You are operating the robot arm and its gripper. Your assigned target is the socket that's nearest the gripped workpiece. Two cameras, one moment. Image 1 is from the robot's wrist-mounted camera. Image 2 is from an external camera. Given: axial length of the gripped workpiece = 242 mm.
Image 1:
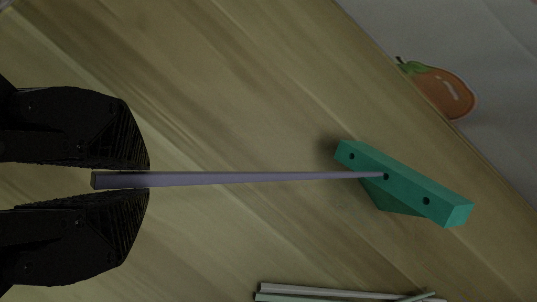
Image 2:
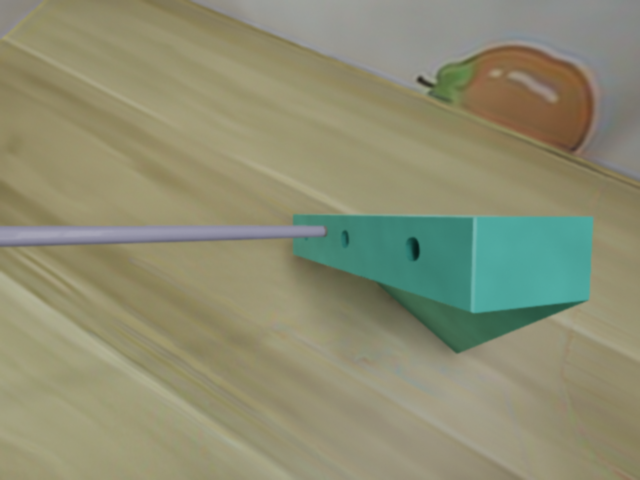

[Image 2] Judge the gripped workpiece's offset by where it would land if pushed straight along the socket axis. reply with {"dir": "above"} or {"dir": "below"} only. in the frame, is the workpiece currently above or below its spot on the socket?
{"dir": "above"}
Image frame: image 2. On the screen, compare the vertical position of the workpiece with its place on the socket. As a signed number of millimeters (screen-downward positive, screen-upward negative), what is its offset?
-3.0 mm
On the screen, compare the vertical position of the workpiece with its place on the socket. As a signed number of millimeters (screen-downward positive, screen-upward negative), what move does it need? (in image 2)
+3.0 mm
